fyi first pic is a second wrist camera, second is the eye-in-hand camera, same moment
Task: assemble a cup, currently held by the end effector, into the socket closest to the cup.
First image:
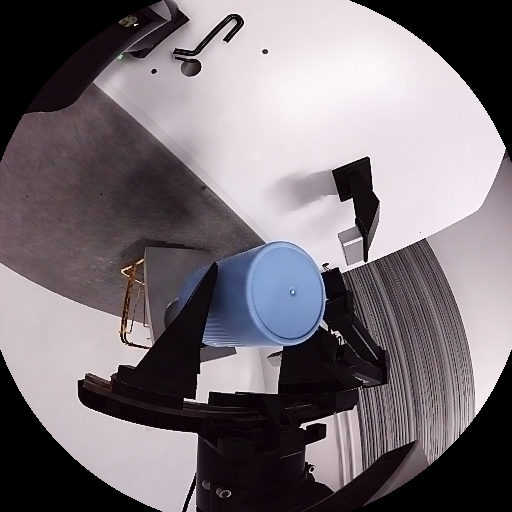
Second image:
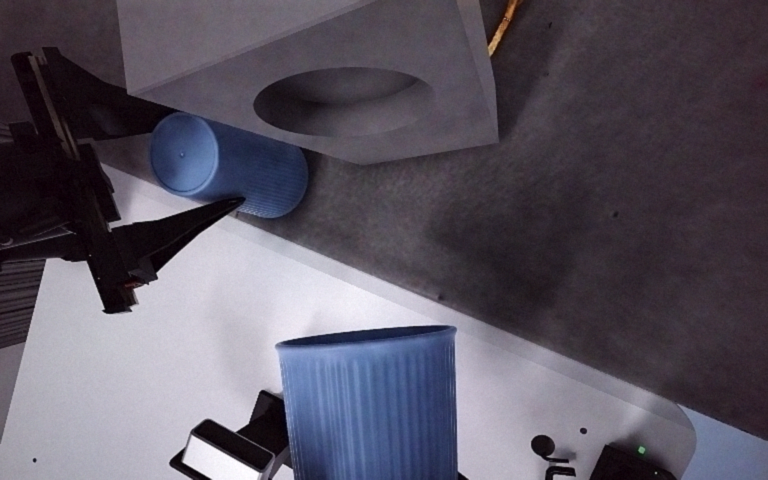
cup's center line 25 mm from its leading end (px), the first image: (229, 303)
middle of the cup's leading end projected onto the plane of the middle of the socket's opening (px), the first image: (190, 326)
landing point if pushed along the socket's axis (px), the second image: (348, 104)
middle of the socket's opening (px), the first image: (192, 321)
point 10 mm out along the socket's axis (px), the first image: (194, 320)
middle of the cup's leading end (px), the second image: (367, 333)
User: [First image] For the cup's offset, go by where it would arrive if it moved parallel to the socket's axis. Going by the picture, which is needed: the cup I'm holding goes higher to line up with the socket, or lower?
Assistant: higher
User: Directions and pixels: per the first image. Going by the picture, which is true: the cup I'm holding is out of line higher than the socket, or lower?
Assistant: lower
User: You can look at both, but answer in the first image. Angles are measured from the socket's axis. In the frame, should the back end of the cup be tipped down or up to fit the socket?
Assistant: up
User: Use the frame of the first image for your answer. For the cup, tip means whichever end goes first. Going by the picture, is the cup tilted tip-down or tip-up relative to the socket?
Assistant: tip-up
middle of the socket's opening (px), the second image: (348, 111)
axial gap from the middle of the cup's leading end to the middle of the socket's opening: 108 mm
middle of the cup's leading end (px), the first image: (220, 305)
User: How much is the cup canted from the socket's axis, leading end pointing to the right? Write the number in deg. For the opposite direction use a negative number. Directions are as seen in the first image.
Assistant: +1
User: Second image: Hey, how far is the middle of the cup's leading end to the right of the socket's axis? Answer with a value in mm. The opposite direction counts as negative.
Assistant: 0
